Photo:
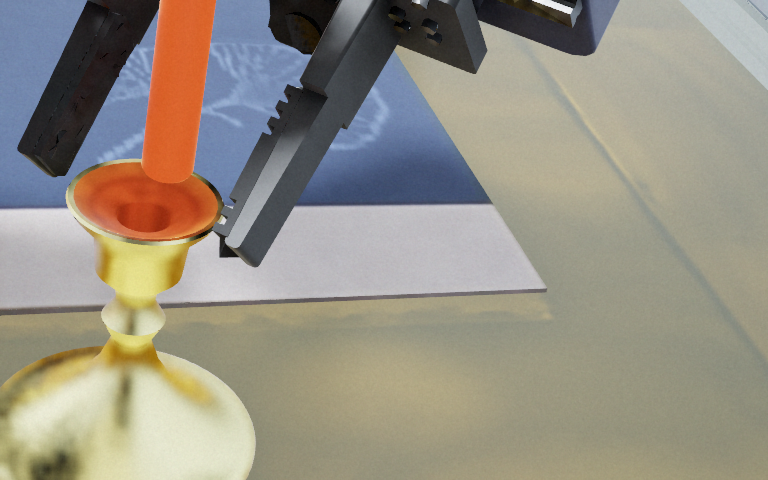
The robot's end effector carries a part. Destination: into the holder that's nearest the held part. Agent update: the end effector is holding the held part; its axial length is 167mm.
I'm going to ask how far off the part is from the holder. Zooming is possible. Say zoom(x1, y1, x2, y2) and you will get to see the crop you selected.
zoom(0, 0, 360, 360)
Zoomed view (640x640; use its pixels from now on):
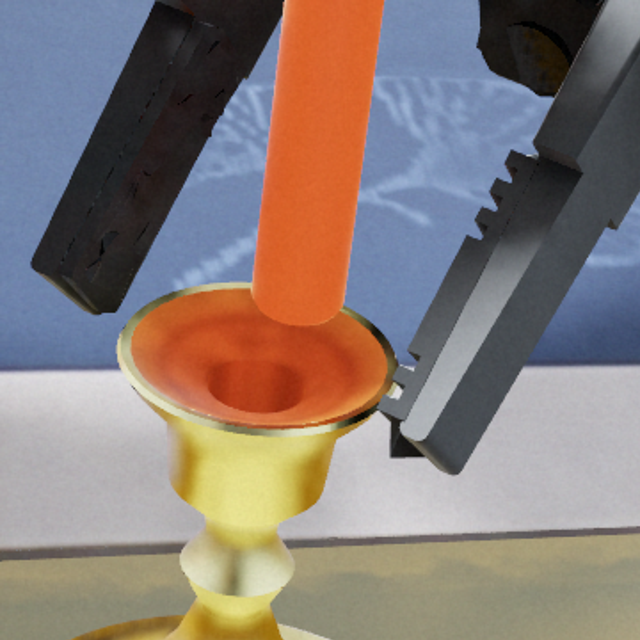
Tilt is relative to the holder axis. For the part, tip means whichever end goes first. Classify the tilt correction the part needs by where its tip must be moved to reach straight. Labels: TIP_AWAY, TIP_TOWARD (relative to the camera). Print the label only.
TIP_TOWARD
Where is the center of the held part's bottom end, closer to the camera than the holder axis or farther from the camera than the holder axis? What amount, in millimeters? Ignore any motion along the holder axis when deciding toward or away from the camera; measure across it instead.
3.0 mm farther
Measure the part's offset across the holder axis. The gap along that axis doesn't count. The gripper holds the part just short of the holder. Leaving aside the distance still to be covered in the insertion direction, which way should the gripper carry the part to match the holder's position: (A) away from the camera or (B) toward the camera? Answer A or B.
B
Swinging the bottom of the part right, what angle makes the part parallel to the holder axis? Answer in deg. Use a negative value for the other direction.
0
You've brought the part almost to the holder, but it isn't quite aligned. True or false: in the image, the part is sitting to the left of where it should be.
False
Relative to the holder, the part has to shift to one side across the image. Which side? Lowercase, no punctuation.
left
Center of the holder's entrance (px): (260, 352)
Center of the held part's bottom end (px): (297, 302)
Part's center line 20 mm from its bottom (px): (313, 166)
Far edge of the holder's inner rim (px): (267, 290)
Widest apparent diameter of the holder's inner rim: 248 px
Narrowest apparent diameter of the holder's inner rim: 129 px
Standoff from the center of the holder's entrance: 6.2 mm
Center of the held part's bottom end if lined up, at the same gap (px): (264, 310)
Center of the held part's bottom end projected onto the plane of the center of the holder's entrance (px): (292, 343)
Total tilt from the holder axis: 3 degrees
